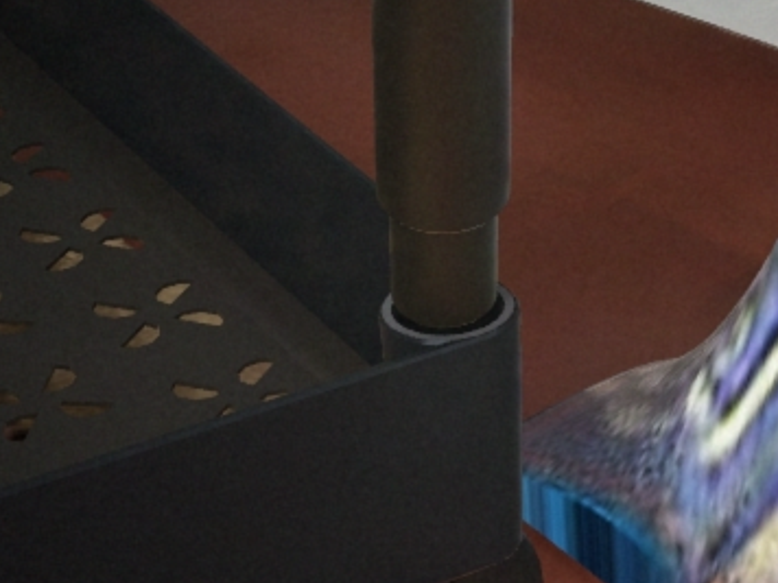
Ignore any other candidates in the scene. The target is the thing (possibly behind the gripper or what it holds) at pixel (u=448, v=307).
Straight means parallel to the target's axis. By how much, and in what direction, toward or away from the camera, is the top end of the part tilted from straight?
11.4° toward the camera

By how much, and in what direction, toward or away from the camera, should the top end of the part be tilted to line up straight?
11.4° away from the camera

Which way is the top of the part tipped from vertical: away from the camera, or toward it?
toward

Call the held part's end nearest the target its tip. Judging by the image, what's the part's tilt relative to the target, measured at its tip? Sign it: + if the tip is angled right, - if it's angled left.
-2.4°

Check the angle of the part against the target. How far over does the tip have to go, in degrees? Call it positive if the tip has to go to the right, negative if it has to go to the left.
+2.4°

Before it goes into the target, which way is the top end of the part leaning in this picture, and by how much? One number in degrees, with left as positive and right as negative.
-2.4°
